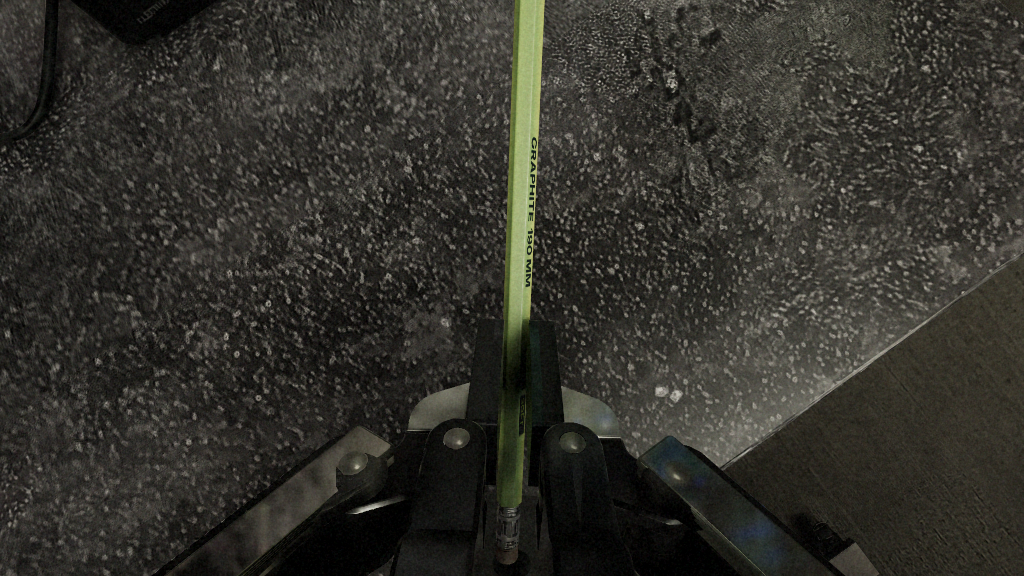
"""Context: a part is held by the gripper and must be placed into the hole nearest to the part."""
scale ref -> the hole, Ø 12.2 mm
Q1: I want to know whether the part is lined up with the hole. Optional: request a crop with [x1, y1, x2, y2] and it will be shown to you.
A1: [440, 436, 580, 576]
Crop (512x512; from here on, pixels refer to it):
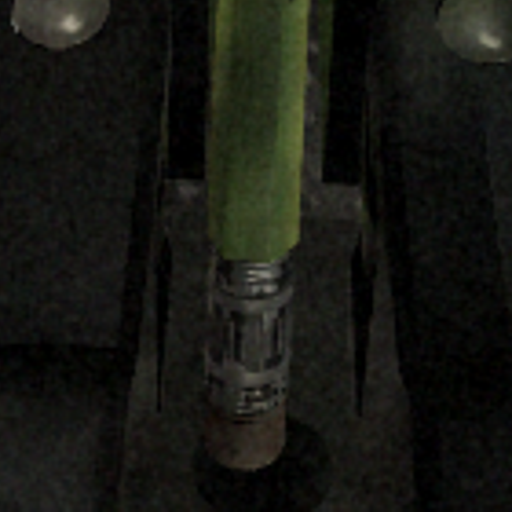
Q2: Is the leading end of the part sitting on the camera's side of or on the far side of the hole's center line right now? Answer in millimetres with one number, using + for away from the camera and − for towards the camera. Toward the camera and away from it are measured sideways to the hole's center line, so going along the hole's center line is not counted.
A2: 0
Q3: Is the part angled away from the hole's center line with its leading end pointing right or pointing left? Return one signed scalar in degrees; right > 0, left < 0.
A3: 1
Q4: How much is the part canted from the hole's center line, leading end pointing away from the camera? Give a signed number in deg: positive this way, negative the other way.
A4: -5
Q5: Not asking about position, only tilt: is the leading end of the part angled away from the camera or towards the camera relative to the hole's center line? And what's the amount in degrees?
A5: 5° towards
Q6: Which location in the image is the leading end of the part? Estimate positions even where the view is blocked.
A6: [243, 444]
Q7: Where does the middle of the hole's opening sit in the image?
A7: [262, 466]
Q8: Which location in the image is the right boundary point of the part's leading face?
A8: [283, 447]
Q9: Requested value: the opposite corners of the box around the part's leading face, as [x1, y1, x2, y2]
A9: [203, 416, 283, 473]
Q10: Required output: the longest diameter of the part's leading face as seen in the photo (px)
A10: 80
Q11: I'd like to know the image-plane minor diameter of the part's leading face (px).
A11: 57
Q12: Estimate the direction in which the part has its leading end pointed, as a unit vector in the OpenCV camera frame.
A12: [-0.04, 0.98, 0.17]
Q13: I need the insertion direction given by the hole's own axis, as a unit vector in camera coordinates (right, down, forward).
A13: [-0.05, 0.97, 0.25]
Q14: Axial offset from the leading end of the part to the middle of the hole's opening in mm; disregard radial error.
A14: 2 mm
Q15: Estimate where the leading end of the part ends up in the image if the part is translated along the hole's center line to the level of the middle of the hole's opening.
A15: [242, 463]
